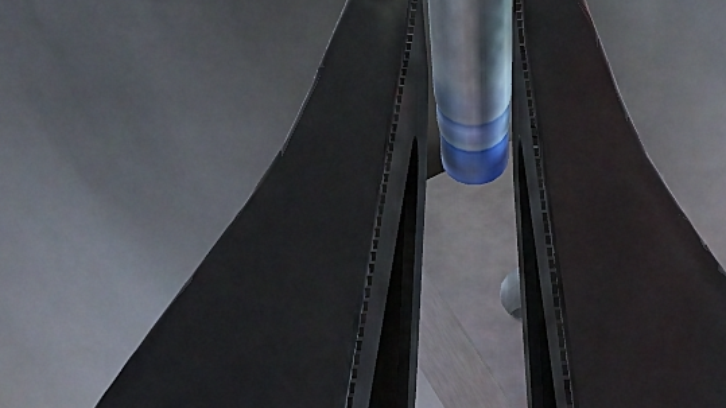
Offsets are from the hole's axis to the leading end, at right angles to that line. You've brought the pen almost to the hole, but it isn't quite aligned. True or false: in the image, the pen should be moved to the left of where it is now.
False
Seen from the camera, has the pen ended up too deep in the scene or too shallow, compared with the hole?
Too shallow
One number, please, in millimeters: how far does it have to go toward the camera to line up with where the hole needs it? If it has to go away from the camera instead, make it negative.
-4.5 mm
